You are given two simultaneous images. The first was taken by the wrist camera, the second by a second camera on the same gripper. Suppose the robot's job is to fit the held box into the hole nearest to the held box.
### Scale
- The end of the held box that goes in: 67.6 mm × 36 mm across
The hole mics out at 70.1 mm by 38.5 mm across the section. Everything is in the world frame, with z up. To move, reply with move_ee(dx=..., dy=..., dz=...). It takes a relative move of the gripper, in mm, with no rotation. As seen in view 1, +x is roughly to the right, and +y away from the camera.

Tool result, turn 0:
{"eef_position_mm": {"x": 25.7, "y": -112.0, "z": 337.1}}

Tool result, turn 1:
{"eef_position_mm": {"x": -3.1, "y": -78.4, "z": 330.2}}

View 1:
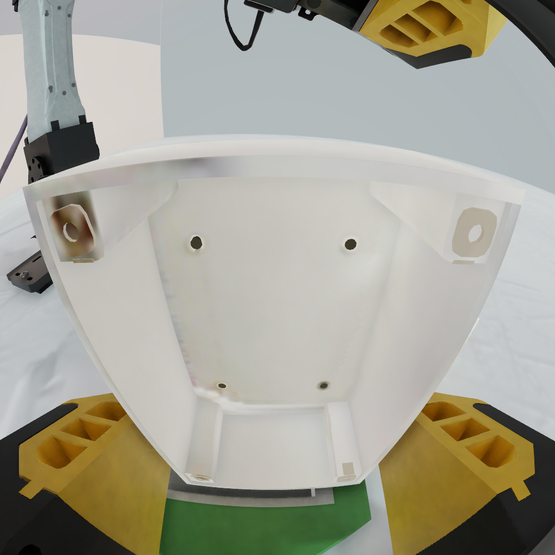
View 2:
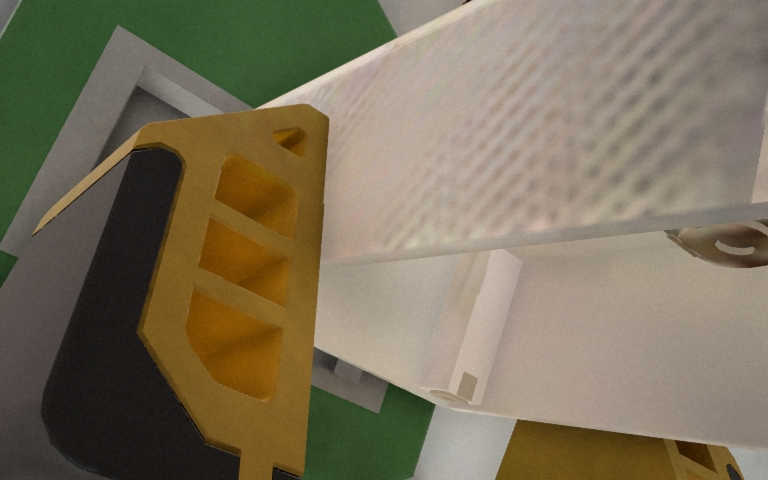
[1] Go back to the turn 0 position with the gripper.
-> move_ee(dx=28.8, dy=-33.6, dz=6.9)

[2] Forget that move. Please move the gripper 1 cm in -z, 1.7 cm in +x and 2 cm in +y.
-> move_ee(dx=17.0, dy=20.0, dz=-10.0)

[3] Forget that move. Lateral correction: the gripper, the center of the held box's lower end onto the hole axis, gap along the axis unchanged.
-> move_ee(dx=-17.5, dy=0.2, dz=0.0)
